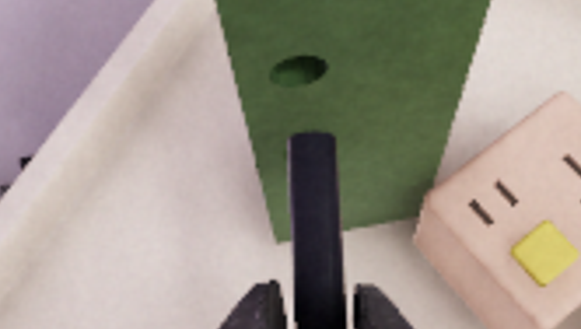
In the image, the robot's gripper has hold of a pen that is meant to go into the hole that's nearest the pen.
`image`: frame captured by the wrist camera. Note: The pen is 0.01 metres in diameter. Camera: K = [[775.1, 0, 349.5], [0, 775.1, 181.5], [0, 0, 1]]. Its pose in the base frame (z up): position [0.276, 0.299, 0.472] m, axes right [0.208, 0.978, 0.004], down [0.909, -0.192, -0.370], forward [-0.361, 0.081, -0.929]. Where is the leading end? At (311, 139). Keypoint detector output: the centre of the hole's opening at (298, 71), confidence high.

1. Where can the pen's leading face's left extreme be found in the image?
(287, 141)
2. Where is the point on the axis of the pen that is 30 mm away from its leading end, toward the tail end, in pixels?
(319, 287)
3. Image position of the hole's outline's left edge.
(268, 78)
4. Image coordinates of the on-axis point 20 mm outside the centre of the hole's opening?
(318, 165)
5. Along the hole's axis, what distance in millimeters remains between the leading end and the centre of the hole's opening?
9.3 mm
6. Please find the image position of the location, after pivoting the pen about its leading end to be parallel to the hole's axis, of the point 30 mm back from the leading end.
(342, 281)
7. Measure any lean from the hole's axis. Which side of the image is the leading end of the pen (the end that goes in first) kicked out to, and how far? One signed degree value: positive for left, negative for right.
-9°
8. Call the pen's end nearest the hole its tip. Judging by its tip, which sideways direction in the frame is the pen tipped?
Right
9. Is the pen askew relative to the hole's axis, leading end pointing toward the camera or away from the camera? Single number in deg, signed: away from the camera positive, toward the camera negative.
-5
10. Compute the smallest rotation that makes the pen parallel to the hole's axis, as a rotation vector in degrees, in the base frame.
[0, -5, 8]
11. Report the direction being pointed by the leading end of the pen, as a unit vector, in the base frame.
[-0.99, 0.15, 0.08]
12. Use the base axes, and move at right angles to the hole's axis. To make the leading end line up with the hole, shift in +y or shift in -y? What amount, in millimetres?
-y, 0.3 mm
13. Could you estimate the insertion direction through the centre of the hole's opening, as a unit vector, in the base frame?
[-1.00, 0.00, 0.00]
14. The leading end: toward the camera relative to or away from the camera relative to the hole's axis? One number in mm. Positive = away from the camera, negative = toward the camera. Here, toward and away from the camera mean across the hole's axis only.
11.5
